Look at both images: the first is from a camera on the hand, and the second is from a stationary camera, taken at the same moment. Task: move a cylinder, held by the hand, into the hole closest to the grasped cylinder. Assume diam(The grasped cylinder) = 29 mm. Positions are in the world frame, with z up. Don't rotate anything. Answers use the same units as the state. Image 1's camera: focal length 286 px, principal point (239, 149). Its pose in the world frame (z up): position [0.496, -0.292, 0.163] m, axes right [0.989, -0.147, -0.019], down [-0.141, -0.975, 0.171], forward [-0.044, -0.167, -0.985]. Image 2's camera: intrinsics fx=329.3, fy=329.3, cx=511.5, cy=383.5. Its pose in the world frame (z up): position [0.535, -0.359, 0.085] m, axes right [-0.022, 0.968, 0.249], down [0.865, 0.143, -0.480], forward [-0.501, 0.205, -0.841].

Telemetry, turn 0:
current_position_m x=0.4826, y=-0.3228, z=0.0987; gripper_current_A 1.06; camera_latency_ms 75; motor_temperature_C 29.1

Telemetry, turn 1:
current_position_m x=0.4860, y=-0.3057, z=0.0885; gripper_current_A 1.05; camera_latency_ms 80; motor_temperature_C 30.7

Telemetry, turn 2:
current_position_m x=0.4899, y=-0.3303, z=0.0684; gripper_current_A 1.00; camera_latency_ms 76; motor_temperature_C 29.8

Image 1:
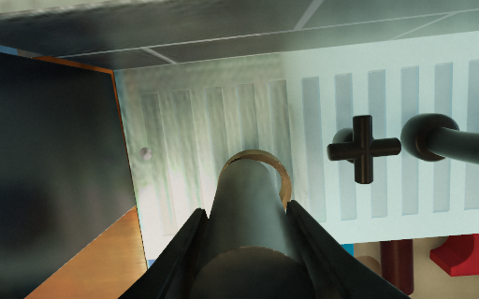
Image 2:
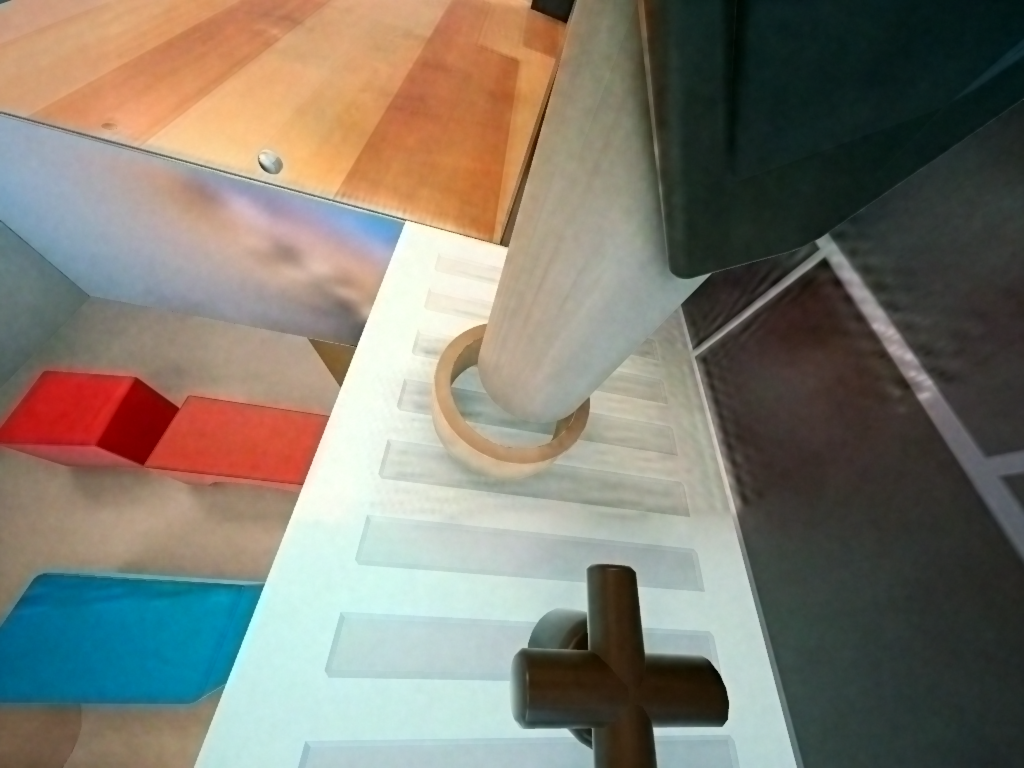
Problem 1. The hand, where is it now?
x=0.4899, y=-0.3303, z=0.0684
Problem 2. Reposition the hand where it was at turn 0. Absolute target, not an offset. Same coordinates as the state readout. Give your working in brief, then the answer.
Now at x=0.4899, y=-0.3303, z=0.0684
Move by x=-0.0073, y=0.0075, z=0.0303
x: 0.4899 - 0.0073 = 0.4826
y: -0.3303 + 0.0075 = -0.3228
z: 0.0684 + 0.0303 = 0.0987
Answer: x=0.4826, y=-0.3228, z=0.0987
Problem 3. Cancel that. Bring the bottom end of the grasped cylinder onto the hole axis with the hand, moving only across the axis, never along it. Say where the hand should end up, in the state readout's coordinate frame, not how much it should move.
x=0.4939, y=-0.3344, z=0.0684
